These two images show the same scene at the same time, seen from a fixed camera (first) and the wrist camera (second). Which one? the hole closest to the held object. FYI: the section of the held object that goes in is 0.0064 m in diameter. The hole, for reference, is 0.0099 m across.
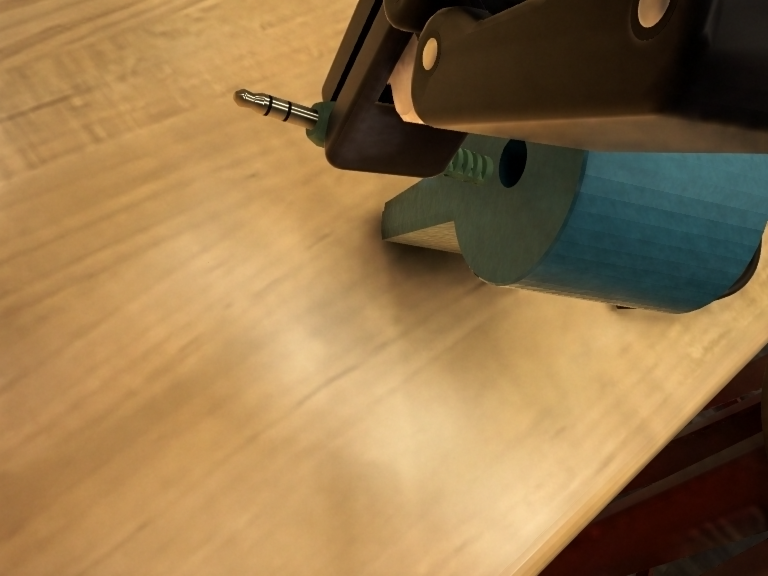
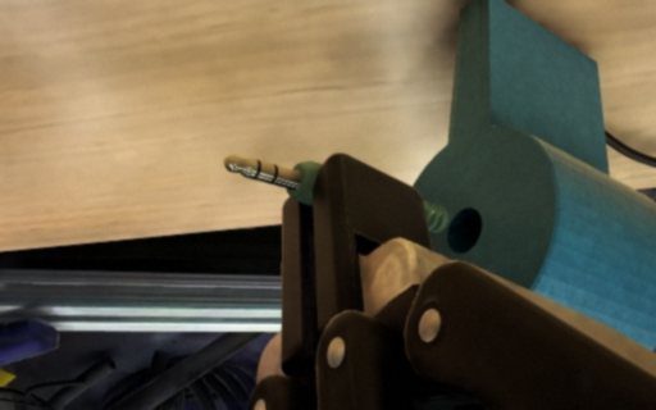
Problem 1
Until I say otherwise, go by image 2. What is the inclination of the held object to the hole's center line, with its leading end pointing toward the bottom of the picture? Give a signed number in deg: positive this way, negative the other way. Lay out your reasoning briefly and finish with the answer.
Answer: Leading end at (438, 219)
50 mm back along its center line: (230, 162)
If it were straight, that would be at (228, 135)
The difference has a component of 24.5 px toward the bottom of the picture
At about 5.85 px/mm, that's 24.5 / 5.85 = 4.2 mm
Its tail end leans asin(4.2 / 50) = 5° that way, so its leading end points toward the top of the picture
So: -5
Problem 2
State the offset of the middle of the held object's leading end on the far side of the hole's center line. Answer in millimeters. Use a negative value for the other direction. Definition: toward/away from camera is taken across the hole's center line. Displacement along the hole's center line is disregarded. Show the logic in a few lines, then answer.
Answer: Image 2: leading end at (438, 219), hole at (464, 230)
Image 1: leading end at (484, 171), hole at (512, 161)
Let g be the gap along the axis, d the offset away from image 2's camera, and s the offset downward in image 2
s ≈ -0.1 mm
In image 2 it looks 5.8 mm out along the axis: 0.75 g + 0.66 d = 5.8
In image 1 it looks 2.9 mm across the axis (down is positive): 0.99 d + 0.14 s = 2.9
Solving: g = 5.1 mm, d = 2.9 mm
So: 2.9
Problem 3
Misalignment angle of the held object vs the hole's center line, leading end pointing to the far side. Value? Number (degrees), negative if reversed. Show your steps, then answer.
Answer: If it were straight, the held object would be seen about 51° from end-on
It's seen about 46° from end-on
Its tail end leans 51 - 46 = 5° to the near side, so its leading end points to the far side
So: 5
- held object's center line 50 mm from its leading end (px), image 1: (240, 97)
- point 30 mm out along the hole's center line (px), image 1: (368, 129)
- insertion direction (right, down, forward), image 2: [0.80, 0.30, 0.51]
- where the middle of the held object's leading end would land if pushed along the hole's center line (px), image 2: (455, 226)
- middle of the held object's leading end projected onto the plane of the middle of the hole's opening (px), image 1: (507, 176)
